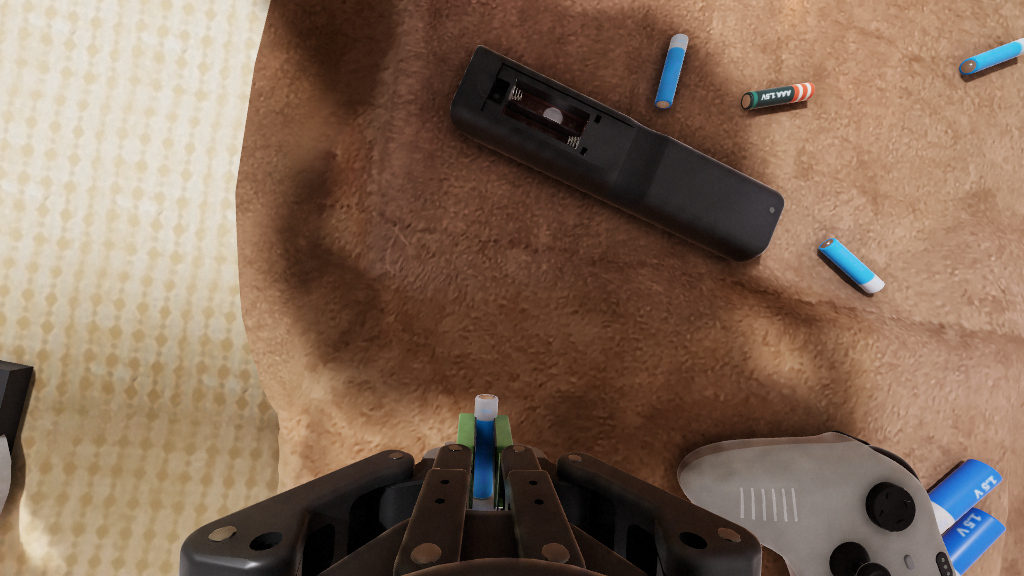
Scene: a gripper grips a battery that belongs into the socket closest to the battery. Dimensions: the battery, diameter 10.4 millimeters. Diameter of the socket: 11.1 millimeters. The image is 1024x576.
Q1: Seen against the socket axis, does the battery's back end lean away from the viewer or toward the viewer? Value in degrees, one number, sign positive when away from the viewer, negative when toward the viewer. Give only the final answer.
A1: 0
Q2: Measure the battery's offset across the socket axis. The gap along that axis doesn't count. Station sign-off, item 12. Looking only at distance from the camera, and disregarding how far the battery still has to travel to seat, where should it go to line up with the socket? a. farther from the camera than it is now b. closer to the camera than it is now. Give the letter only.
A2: a
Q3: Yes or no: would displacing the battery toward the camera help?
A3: No
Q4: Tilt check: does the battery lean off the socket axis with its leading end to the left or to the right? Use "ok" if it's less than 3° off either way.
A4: ok
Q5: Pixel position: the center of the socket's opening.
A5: (481, 493)
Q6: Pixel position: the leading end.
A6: (481, 495)
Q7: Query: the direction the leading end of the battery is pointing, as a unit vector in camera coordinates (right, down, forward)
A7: [-0.06, 1.00, -0.02]
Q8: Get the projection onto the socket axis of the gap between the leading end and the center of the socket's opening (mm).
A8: 1.0 mm
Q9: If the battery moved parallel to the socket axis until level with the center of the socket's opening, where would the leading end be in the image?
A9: (480, 497)
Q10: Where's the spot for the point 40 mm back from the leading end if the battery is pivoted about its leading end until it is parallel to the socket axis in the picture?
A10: (487, 406)
